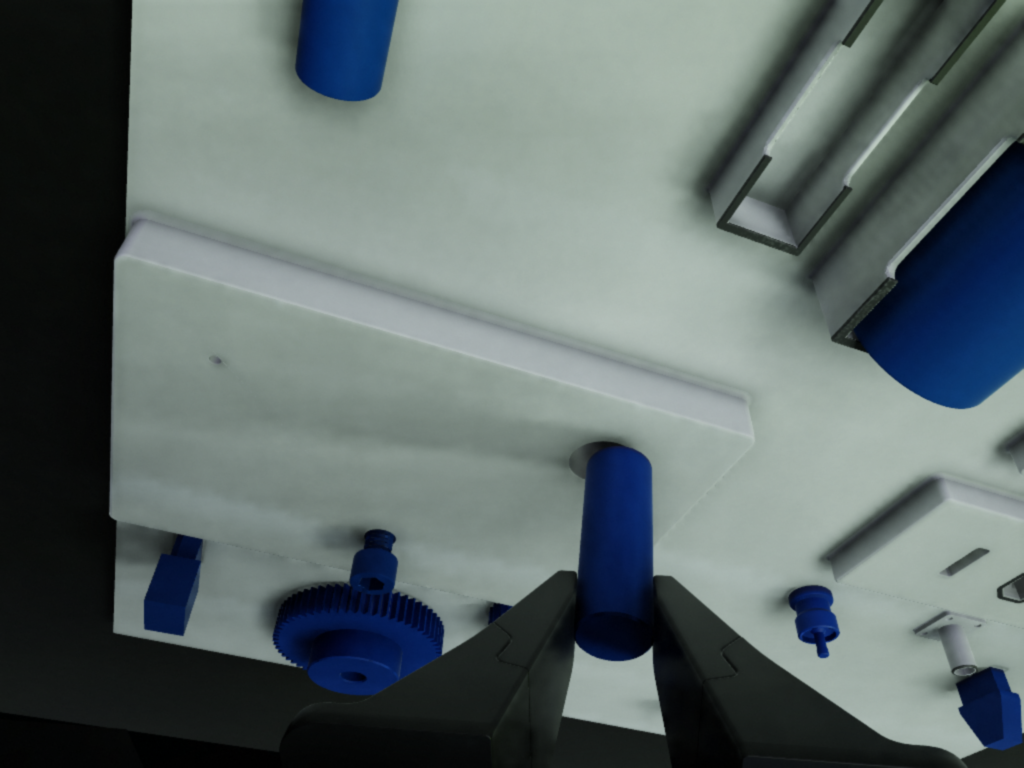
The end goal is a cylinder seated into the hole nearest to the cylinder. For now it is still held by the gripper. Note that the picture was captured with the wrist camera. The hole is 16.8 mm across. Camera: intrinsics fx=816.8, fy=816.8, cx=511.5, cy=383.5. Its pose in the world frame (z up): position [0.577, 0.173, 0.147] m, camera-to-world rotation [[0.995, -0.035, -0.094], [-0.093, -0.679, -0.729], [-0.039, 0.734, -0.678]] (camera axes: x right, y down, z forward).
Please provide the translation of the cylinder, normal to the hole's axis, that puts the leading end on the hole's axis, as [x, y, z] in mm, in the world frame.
[-4.0, -3.3, 0.0]
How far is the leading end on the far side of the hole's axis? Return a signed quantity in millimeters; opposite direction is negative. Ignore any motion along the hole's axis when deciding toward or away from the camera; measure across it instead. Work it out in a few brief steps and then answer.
Leading end at [619, 469], hole at [602, 462]
Gap along the axis ≈ 4.6 mm
Pushed straight in, it lands at [618, 454]
Its miss has a component of 7.8 px toward the camera
Scale that way ≈ 2.42 px/mm
Offset = 7.8 / 2.42 = 3.2 mm
So: -3.2
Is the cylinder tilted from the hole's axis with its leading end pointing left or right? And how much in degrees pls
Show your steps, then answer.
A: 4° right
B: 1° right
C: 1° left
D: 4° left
Leading end at [619, 469]
30 mm back along its center line: [615, 563]
If it were straight, that would be at [625, 577]
The difference has a component of 9.3 px left
At about 4.58 px/mm, that's 9.3 / 4.58 = 2.0 mm
Its back end leans asin(2.0 / 30) = 4° that way, so its leading end points right
So: A
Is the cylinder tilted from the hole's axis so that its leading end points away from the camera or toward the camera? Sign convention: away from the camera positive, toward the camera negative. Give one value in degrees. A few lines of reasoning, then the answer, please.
Leading end at [619, 469]
30 mm back along its center line: [615, 563]
If it were straight, that would be at [625, 577]
The difference has a component of 11.9 px toward the camera
At about 2.33 px/mm, that's 11.9 / 2.33 = 5.1 mm
Its back end leans asin(5.1 / 30) = 10° that way, so its leading end points away from the camera
So: +10
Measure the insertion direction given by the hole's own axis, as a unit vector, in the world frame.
[0.00, 0.00, -1.00]
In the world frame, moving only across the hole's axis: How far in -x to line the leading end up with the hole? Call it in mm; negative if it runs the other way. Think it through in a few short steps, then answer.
Move right ≈ -4.1 mm, along [1.00, 0.03, 0.00]
Move away from the camera ≈ 3.2 mm, along [0.03, -1.00, 0.00]
x: -4.1 × 1.0 + 3.2 × 0.03 = -4.0 mm
So: +4.0
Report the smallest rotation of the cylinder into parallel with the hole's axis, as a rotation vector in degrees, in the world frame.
[10, 4, 0]
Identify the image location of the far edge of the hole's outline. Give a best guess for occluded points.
[603, 482]
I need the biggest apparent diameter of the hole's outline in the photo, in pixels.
67 px
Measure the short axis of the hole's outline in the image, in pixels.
40 px
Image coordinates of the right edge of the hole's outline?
[635, 461]
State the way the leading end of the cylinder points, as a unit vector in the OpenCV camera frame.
[0.13, -0.61, 0.78]
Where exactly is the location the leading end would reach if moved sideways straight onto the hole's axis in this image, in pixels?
[602, 477]
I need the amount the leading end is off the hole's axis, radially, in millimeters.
5.2 mm
